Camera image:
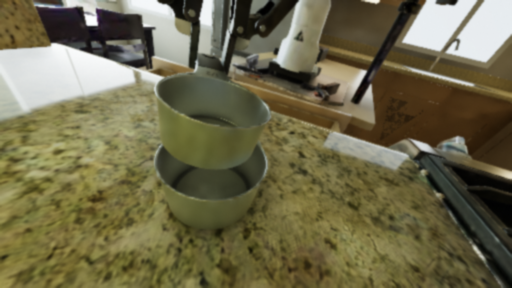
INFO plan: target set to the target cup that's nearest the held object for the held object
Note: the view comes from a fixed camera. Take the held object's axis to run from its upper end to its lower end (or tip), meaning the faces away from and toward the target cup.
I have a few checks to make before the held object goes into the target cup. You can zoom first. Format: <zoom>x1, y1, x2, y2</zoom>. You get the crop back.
<zoom>90, 38, 340, 288</zoom>
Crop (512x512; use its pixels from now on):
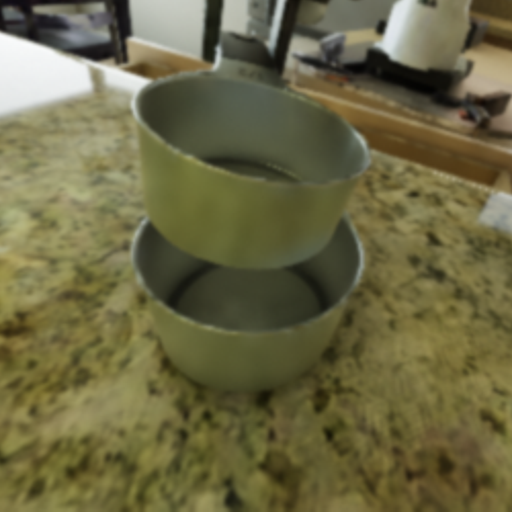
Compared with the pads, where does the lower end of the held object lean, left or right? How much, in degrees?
Left, 1 degree
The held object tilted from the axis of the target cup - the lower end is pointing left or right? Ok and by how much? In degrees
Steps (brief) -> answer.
Lower end at [246, 206]
30 mm back along its center line: [261, 132]
If it were straight, that would be at [250, 130]
The difference has a component of 10.8 px right
At about 3.21 px/mm, that's 10.8 / 3.21 = 3.4 mm
Its upper end leans asin(3.4 / 30) = 7° that way, so its lower end points left
=> Left, 7 degrees
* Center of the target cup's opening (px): [257, 239]
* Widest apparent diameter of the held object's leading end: 189 px
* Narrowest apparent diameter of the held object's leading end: 109 px
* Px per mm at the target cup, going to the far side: 1.7
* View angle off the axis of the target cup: 49 degrees
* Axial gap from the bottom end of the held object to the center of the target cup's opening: 15.1 mm
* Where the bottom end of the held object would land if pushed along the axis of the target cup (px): [244, 237]
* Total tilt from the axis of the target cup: 6 degrees
